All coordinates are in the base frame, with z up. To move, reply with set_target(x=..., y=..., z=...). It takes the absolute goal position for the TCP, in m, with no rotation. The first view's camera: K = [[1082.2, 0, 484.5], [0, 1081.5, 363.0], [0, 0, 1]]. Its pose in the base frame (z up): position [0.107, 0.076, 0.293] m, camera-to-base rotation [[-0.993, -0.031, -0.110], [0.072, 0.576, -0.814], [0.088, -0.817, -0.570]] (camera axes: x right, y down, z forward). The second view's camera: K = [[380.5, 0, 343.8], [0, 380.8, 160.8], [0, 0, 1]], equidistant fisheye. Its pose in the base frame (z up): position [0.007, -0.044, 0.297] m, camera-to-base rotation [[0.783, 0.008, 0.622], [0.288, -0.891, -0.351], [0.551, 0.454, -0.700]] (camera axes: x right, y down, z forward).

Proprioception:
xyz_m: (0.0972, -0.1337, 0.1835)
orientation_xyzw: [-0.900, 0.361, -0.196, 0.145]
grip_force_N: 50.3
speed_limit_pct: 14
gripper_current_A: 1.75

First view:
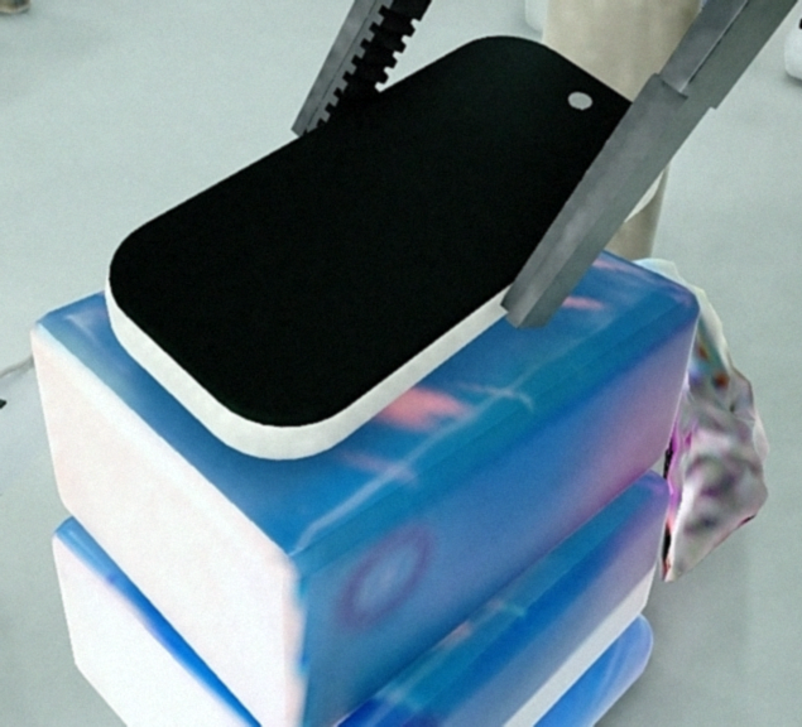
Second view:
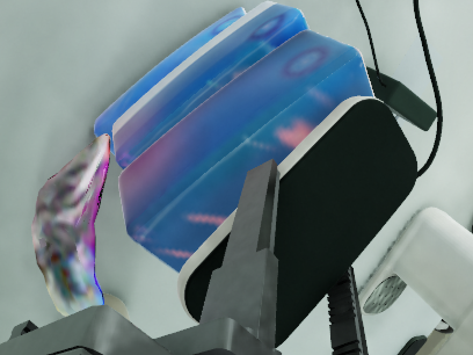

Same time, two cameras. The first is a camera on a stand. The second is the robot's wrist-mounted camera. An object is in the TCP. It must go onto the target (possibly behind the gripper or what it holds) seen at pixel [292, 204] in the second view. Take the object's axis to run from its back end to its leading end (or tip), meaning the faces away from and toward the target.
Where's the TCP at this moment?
(0.0972, -0.1337, 0.1835)
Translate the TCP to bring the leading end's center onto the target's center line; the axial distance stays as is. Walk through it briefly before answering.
Now at (0.0972, -0.1337, 0.1835)
Move by (0.0064, -0.0042, 0.0000)
x: 0.0972 + 0.0064 = 0.1036
y: -0.1337 - 0.0042 = -0.1379
z: 0.1835 + 0.0000 = 0.1835
Final answer: set_target(x=0.1036, y=-0.1379, z=0.1835)
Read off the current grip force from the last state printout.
50.3 N
